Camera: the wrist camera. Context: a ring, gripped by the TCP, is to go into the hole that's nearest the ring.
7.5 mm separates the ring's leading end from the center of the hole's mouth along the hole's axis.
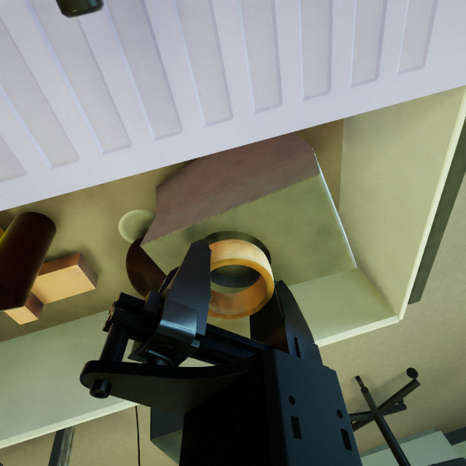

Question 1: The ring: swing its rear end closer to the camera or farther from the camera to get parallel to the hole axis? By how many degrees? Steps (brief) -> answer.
Leading end at [230, 270]
10 mm back along its center line: [231, 284]
If it were straight, that would be at [228, 285]
The difference has a component of 1.3 px closer to the camera
At about 1.39 px/mm, that's 1.3 / 1.39 = 0.9 mm
Its rear end leans asin(0.9 / 10) = 5° that way, so its leading end points farther from the camera
Final answer: Farther, 5 degrees
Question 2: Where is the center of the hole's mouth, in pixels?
[232, 261]
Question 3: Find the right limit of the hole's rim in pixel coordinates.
[270, 267]
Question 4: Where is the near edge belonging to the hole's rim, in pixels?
[236, 231]
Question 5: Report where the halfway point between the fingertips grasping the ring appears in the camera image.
[231, 271]
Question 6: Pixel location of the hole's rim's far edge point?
[228, 287]
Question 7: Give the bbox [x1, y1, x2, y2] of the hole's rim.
[194, 230, 271, 287]
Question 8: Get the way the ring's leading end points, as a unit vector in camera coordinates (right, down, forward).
[-0.08, -0.55, 0.83]
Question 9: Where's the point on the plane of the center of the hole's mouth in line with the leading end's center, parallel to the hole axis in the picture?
[232, 260]
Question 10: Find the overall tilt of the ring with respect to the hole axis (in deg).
11 degrees
